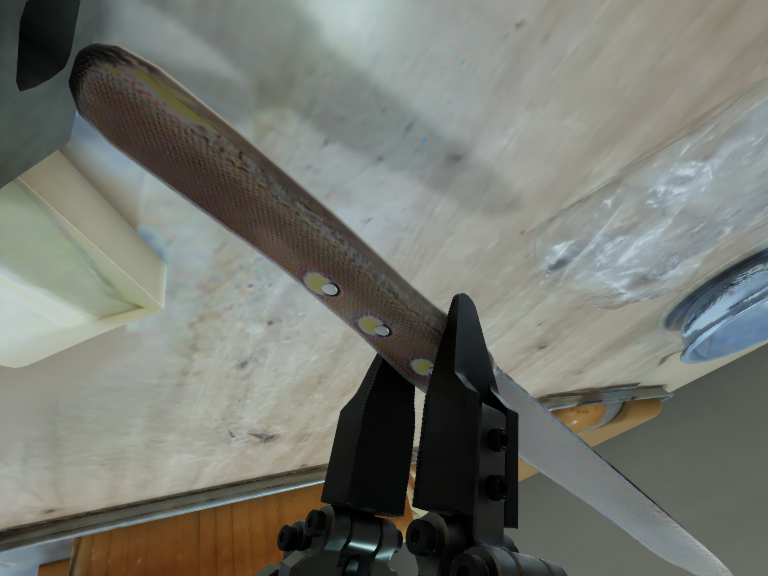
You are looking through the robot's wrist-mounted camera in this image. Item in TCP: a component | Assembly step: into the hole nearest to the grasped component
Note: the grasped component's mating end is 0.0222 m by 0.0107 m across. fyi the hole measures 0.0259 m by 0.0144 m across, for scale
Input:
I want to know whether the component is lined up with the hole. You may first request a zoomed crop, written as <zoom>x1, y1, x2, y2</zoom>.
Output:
<zoom>0, 0, 460, 460</zoom>
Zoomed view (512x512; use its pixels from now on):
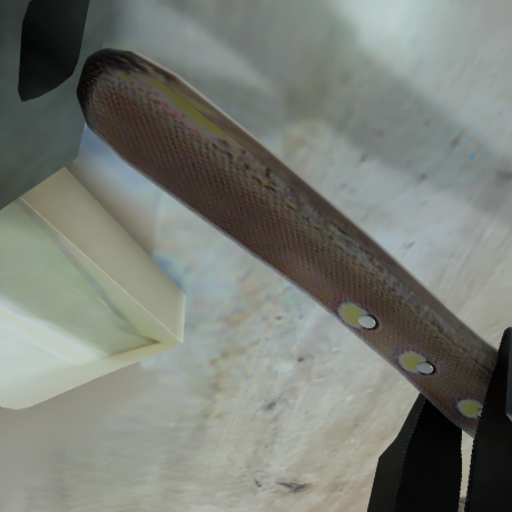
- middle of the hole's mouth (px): [53, 43]
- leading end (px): [91, 72]
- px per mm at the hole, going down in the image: 5.7
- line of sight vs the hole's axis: 67°
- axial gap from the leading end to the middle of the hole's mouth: 5.4 mm
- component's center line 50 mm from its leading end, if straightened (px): [305, 248]
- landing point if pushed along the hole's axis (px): [63, 49]
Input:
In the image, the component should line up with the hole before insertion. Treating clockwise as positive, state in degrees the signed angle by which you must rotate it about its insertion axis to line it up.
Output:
-6°
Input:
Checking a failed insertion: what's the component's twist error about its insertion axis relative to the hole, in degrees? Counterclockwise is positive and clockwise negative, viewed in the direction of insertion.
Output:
-6°
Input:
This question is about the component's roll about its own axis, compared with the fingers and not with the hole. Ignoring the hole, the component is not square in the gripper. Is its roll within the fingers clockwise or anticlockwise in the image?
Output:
Clockwise
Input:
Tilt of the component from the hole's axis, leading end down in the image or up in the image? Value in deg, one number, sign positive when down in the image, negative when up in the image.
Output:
1
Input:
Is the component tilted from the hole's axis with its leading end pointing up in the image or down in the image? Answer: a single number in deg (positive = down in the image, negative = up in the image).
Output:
1
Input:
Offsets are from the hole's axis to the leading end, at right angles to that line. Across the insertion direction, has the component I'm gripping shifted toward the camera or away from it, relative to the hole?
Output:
It has shifted away from the camera.
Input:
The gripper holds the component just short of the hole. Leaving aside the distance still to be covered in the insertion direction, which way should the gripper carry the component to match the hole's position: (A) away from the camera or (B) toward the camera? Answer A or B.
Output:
B
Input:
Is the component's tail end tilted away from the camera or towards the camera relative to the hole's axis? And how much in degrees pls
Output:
0°
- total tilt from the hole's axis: 1°
